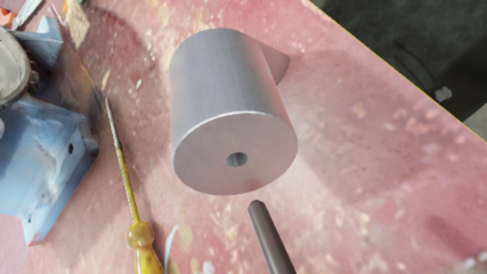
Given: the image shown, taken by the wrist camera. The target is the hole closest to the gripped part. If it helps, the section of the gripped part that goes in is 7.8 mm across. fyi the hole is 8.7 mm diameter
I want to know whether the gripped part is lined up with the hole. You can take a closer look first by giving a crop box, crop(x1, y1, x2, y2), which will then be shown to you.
crop(150, 94, 330, 274)
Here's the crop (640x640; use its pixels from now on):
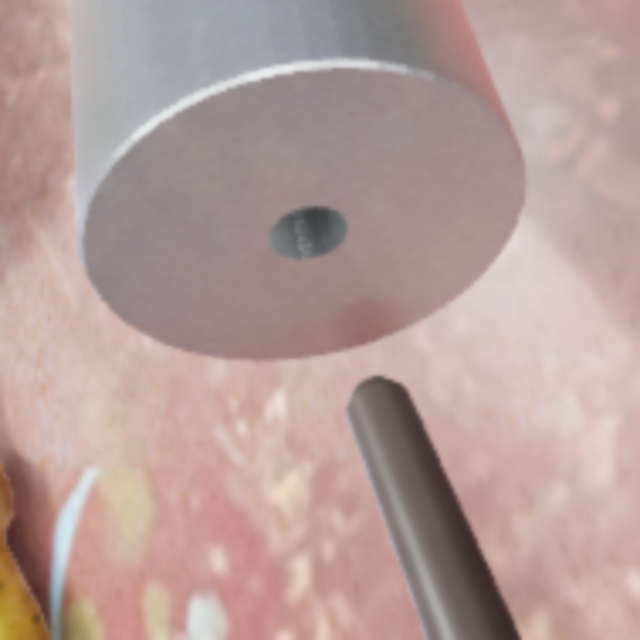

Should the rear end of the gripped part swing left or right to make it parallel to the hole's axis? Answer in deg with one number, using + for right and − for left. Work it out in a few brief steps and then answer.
Leading end at (371, 388)
20 mm back along its center line: (443, 567)
If it were straight, that would be at (416, 579)
The difference has a component of 29.4 px right
At about 11.2 px/mm, that's 29.4 / 11.2 = 2.6 mm
Its rear end leans asin(2.6 / 20) = 7° that way, so its leading end points left
=> -7

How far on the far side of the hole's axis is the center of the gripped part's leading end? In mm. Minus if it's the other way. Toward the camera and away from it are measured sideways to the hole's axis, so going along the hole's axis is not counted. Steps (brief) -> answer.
Leading end at (371, 388), hole at (308, 233)
Gap along the axis ≈ 17.8 mm
Pushed straight in, it lands at (339, 251)
Its miss has a component of 24.4 px farther from the camera
Scale that way ≈ 5.63 px/mm
Offset = 24.4 / 5.63 = 4.3 mm
=> 4.3

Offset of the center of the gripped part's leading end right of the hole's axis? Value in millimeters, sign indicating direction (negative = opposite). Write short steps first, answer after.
Leading end at (371, 388), hole at (308, 233)
Gap along the axis ≈ 17.8 mm
Pushed straight in, it lands at (339, 251)
Its miss has a component of 25.9 px right
Scale that way ≈ 9.06 px/mm
Offset = 25.9 / 9.06 = 2.9 mm
=> 2.9

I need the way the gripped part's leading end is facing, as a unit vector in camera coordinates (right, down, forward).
[-0.30, -0.65, 0.69]

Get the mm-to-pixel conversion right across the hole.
9.2

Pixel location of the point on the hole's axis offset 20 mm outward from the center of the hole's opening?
(342, 390)

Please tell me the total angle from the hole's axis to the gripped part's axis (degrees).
8°
